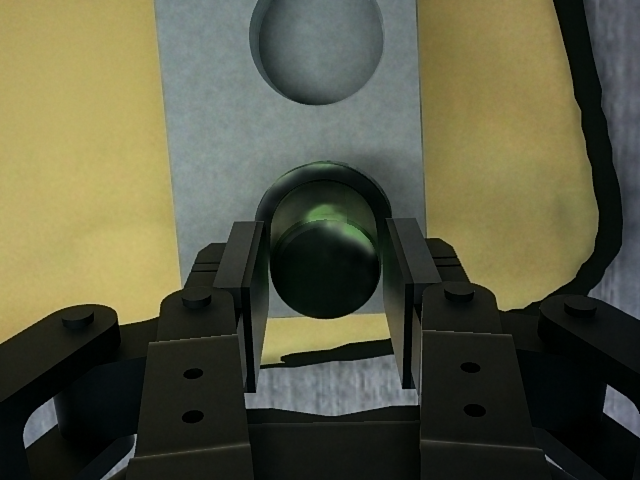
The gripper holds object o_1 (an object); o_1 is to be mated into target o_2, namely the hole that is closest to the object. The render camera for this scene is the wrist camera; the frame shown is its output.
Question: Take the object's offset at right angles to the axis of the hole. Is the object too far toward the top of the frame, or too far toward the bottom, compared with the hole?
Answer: Too far toward the top
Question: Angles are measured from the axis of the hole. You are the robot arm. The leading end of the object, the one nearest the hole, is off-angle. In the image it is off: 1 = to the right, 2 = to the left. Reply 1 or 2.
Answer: 2
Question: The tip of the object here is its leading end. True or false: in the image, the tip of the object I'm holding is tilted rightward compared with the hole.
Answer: False
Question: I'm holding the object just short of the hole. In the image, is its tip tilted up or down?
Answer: Up
